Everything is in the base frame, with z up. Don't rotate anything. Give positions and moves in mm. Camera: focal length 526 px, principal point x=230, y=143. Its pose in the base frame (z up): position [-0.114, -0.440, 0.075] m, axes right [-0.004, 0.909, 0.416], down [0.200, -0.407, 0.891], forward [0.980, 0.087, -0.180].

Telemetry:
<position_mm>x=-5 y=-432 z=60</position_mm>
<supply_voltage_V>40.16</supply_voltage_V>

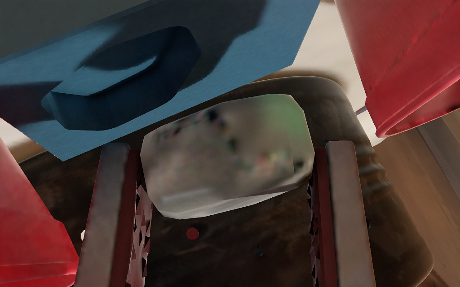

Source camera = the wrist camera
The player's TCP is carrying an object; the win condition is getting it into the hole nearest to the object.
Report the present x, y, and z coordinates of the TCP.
x=-5 y=-432 z=60
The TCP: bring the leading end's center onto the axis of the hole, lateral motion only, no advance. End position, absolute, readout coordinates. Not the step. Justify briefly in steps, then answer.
Now at x=-5 y=-432 z=60
Move by x=2 y=-14 z=0
x: -5 + 2 = -3
y: -432 - 14 = -446
z: 60 + 0 = 60
Final answer: x=-3 y=-446 z=60
